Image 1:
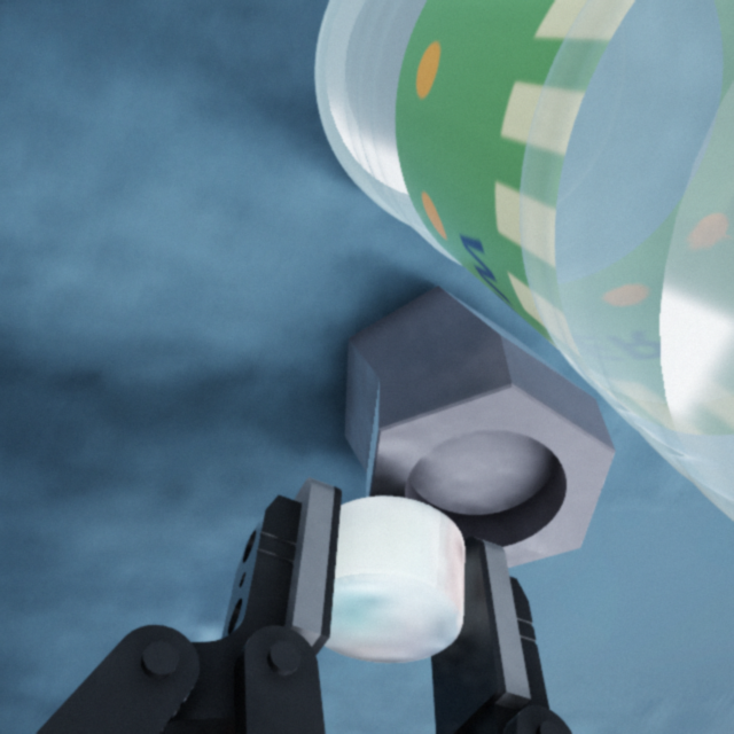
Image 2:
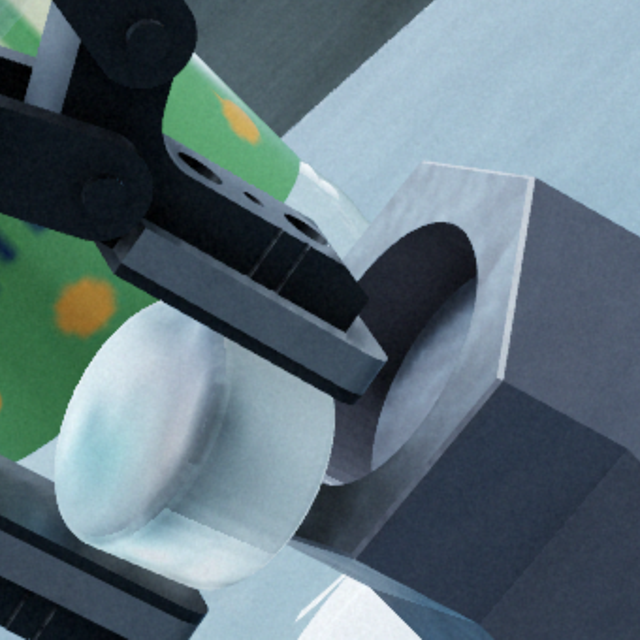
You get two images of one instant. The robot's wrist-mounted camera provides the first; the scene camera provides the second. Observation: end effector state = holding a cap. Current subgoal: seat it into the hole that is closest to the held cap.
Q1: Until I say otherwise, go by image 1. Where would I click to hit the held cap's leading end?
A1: (389, 541)
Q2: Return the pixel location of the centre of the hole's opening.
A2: (485, 492)
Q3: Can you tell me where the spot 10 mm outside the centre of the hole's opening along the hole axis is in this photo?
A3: (490, 525)
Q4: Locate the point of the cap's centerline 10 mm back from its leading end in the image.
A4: (386, 581)
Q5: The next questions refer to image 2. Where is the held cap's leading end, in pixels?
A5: (253, 470)
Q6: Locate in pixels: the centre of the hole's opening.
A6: (386, 352)
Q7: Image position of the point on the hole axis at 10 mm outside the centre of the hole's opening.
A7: (322, 317)
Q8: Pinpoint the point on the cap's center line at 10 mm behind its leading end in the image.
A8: (189, 439)
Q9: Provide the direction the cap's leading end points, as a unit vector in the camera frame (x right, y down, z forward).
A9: [0.76, 0.39, 0.51]
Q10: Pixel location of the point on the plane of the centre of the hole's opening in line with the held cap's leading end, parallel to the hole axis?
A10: (332, 511)
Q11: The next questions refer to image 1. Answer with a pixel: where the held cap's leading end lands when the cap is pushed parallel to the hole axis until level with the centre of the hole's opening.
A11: (389, 501)
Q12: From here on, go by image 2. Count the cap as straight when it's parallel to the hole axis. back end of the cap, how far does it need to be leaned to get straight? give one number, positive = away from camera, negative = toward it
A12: +8°
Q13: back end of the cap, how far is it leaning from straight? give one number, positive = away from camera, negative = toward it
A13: -8°
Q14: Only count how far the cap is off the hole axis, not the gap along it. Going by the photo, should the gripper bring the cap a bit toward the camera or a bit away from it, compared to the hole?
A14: A bit away from the camera, 7.4 mm.
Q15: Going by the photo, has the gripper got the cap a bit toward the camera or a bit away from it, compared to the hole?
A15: A bit toward the camera, 7.4 mm.
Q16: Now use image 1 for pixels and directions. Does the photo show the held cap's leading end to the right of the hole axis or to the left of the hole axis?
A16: left
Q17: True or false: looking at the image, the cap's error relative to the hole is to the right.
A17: False
